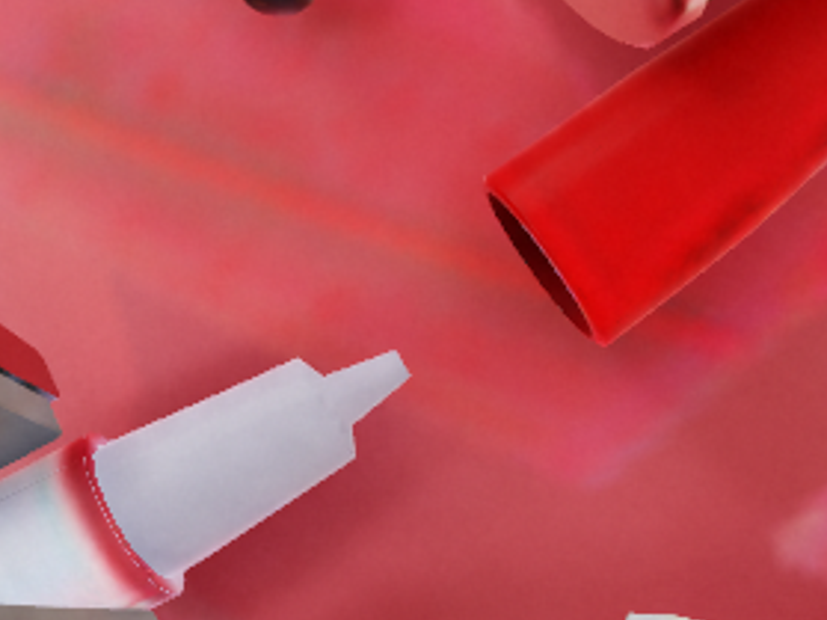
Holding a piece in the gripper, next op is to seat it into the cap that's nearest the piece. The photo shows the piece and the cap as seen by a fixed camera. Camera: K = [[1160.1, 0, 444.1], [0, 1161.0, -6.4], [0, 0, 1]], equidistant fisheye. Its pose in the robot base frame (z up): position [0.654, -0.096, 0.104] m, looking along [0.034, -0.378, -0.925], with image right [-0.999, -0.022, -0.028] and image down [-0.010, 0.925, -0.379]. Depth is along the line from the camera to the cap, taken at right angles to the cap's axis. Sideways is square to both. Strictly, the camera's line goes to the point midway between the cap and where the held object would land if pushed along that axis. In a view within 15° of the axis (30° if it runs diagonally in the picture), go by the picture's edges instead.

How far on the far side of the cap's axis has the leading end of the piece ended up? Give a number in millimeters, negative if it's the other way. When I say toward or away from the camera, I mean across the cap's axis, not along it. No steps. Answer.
1.9

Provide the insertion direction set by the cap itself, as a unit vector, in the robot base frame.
[-0.81, -0.59, 0.02]

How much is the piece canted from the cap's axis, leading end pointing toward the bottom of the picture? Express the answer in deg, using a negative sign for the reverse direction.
4

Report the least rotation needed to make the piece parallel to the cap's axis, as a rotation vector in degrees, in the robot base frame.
[-1, 1, 4]

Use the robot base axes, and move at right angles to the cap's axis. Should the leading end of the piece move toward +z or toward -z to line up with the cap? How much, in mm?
+z, 1.9 mm
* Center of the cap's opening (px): (539,265)
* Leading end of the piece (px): (402,363)
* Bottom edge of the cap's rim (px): (591,337)
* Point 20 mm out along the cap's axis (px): (322,413)
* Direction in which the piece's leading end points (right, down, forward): [0.86, -0.48, 0.17]
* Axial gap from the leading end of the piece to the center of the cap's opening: 12.8 mm
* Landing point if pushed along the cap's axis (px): (538,269)
